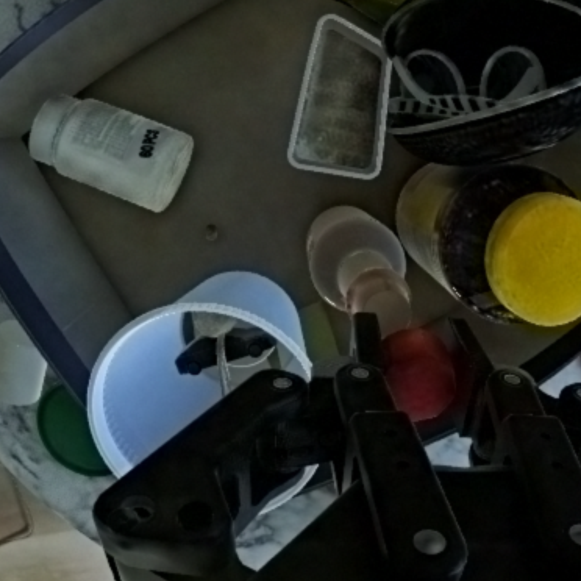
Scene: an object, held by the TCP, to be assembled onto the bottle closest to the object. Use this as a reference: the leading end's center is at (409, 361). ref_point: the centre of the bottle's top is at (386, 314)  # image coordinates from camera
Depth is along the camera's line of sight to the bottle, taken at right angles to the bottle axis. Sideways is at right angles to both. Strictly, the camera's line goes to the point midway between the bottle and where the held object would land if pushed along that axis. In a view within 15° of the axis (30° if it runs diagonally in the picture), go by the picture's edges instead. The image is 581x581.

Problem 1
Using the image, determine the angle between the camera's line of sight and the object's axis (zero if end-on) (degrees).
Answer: 36
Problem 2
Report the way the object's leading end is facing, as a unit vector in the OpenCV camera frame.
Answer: [-0.02, -0.58, 0.81]
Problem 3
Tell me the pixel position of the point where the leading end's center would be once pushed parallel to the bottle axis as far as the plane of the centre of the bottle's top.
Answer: (393, 331)
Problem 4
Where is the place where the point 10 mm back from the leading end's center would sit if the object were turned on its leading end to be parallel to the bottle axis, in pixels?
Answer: (416, 374)
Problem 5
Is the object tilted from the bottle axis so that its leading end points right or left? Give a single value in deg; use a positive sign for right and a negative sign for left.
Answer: 9
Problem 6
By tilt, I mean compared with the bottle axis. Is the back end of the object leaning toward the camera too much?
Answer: No
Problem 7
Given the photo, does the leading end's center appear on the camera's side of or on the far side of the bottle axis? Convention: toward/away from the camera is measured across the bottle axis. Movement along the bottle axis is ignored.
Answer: Far side
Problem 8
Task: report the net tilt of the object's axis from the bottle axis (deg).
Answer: 14
